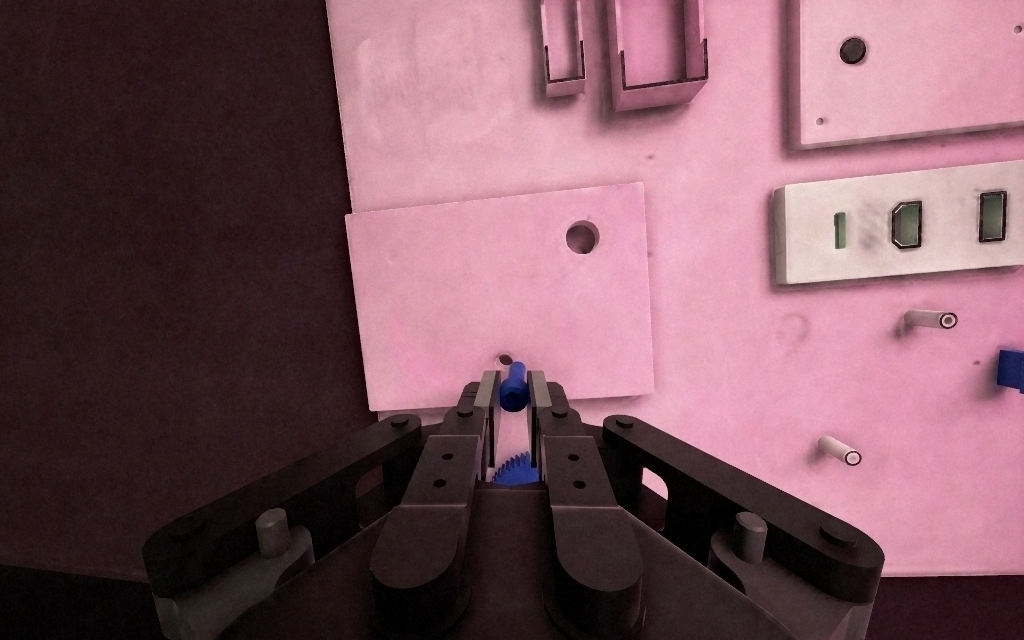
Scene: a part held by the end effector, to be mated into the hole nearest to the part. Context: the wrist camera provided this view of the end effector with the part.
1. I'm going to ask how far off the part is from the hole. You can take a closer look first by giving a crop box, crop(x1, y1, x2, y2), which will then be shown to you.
crop(470, 320, 570, 420)
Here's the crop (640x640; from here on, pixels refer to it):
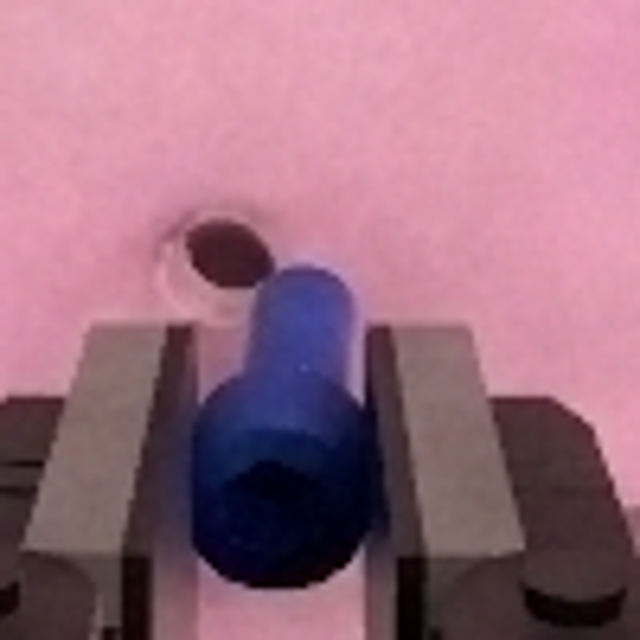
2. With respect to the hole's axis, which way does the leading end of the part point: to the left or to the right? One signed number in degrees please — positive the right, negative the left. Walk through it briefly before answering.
Leading end at (305, 309)
20 mm back along its center line: (282, 454)
If it were straight, that would be at (285, 380)
The difference has a component of 3.4 px to the left
At about 15.31 px/mm, that's 3.4 / 15.31 = 0.2 mm
Its rear end leans asin(0.2 / 20) = 1° that way, so its leading end points to the right
Final answer: 1
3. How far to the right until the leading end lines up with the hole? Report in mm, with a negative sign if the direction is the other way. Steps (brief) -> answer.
Leading end at (305, 309), hole at (220, 273)
Gap along the axis ≈ 14.9 mm
Pushed straight in, it lands at (317, 266)
Its miss has a component of 97.1 px to the right
Scale that way ≈ 12.48 px/mm
Offset = 97.1 / 12.48 = 7.8 mm
Final answer: -7.8
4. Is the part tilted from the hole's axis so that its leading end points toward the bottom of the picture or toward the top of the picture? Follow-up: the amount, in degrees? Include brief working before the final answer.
Leading end at (305, 309)
20 mm back along its center line: (282, 454)
If it were straight, that would be at (285, 380)
The difference has a component of 76.3 px toward the bottom of the picture
At about 14.99 px/mm, that's 76.3 / 14.99 = 5.1 mm
Its rear end leans asin(5.1 / 20) = 15° that way, so its leading end points toward the top of the picture
Final answer: Up, 15 deg
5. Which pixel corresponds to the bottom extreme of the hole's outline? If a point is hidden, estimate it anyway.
(220, 325)
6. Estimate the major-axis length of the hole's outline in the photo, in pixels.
105 px
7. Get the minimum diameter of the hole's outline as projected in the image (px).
102 px
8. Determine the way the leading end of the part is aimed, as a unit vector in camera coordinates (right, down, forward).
[0.09, -0.35, 0.93]
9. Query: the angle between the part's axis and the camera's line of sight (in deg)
28 deg
